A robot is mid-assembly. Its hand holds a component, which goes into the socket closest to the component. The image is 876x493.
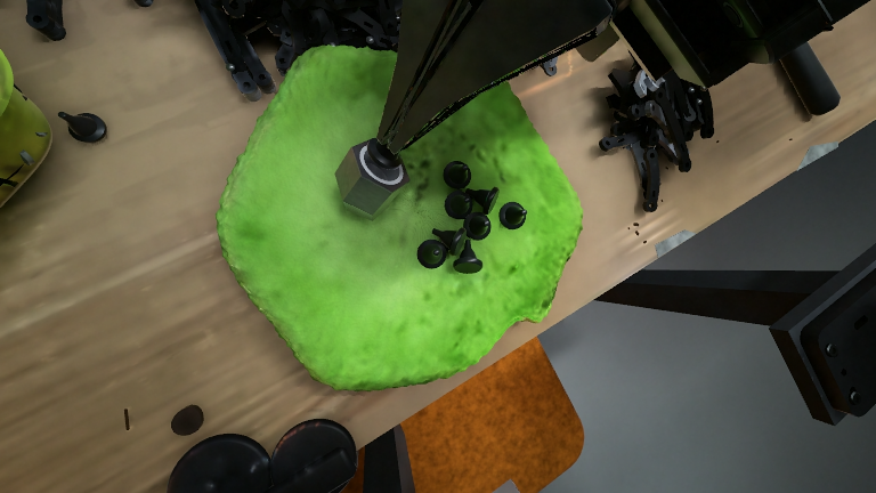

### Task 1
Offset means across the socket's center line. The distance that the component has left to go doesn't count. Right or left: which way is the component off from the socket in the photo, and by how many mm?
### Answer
Left, 2 mm

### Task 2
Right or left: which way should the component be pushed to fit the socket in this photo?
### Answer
It should be pushed to the right.

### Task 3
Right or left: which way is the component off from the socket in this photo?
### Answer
It's off to the left.

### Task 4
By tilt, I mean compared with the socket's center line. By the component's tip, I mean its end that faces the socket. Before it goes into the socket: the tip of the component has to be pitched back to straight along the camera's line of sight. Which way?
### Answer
Away from the lens

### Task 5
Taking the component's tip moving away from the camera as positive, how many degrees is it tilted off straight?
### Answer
-5°
